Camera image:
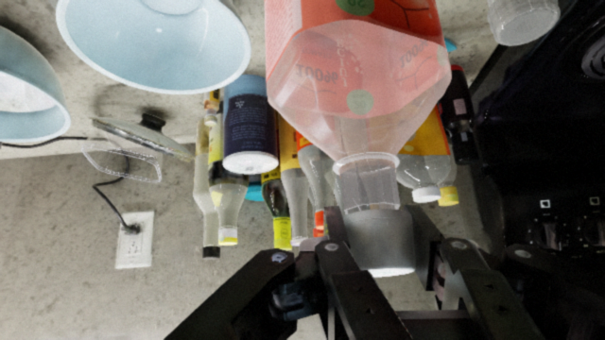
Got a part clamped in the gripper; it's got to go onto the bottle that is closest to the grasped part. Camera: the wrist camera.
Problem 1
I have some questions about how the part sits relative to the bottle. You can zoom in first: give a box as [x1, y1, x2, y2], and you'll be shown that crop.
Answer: [320, 170, 460, 310]
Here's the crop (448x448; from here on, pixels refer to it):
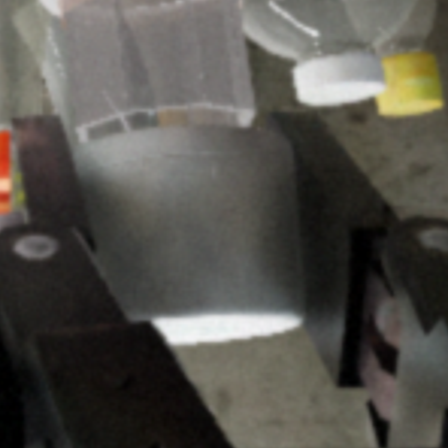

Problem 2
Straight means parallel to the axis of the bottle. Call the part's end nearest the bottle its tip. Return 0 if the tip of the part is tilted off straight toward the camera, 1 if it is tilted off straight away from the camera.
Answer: 1

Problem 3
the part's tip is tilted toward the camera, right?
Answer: no

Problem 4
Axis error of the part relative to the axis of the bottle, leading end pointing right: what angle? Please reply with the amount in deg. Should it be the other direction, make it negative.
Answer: 1

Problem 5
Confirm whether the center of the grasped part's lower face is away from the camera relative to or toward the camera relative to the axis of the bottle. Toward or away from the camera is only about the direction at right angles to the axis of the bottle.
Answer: toward
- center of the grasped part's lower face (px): x=172, y=157
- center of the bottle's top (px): x=163, y=127
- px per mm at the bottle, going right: 6.9
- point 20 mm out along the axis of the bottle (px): x=181, y=266
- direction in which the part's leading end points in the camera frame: [-0.03, -0.92, 0.39]
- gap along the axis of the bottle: 5.7 mm
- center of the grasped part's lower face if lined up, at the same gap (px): x=168, y=166
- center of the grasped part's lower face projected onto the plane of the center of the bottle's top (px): x=166, y=117
